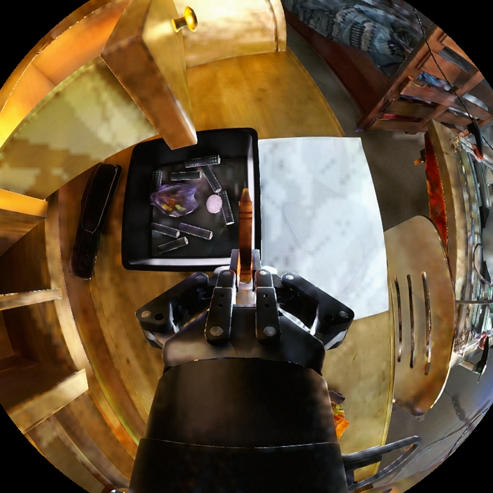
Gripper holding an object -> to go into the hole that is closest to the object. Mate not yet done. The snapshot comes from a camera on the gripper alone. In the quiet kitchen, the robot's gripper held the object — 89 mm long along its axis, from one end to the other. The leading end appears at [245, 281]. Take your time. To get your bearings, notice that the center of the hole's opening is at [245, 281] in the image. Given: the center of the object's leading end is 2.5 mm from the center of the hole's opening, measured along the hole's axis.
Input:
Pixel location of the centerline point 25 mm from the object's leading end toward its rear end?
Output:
[245, 258]
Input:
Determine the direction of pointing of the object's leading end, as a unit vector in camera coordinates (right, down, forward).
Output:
[0.00, 0.93, 0.37]
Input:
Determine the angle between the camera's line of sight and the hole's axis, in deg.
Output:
53
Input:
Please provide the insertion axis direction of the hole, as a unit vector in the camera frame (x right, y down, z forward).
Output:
[0.01, 0.89, 0.46]
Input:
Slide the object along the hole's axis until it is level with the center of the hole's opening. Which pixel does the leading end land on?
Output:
[245, 283]
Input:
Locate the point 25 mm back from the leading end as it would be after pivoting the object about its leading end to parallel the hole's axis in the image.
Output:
[244, 259]
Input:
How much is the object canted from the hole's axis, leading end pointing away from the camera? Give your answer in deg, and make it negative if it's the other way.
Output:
-6
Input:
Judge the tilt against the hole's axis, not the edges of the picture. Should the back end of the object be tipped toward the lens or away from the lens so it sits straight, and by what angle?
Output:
Toward the lens, 6°
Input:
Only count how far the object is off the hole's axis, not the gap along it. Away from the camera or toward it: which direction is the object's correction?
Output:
Away from the camera.
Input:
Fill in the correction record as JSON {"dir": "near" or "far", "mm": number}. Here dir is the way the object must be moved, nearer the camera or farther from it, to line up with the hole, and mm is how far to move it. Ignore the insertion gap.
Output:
{"dir": "far", "mm": 3.2}
